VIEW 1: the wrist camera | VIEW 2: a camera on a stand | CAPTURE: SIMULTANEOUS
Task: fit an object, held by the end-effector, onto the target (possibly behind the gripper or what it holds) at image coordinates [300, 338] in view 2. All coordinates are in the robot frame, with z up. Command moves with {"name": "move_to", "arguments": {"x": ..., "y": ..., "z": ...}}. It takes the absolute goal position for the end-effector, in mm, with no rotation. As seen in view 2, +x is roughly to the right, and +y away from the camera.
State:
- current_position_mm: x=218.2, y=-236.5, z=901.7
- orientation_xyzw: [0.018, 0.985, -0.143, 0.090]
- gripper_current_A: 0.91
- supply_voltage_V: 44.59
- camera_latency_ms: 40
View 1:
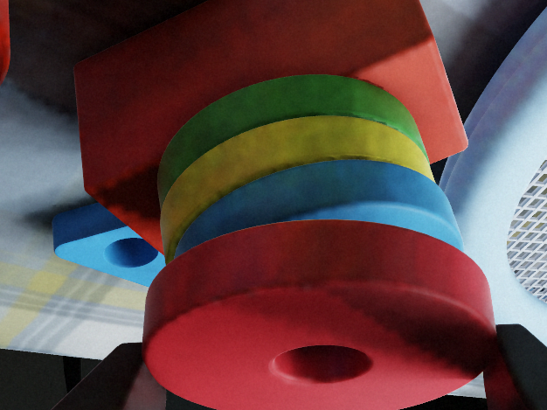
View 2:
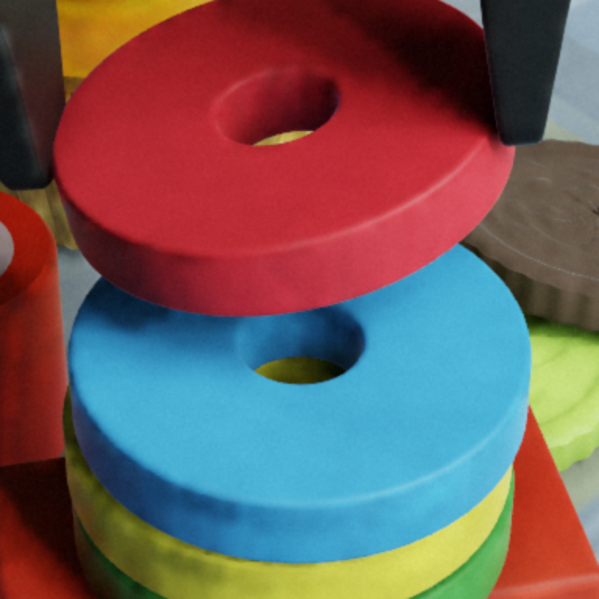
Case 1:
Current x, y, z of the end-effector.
x=218.2, y=-236.5, z=901.7
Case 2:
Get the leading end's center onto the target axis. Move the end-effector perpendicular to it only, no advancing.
{"name": "move_to", "arguments": {"x": 220.4, "y": -250.3, "z": 901.7}}
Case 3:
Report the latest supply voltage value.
44.59 V
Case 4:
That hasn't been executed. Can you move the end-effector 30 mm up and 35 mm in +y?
{"name": "move_to", "arguments": {"x": 218.2, "y": -201.5, "z": 931.7}}
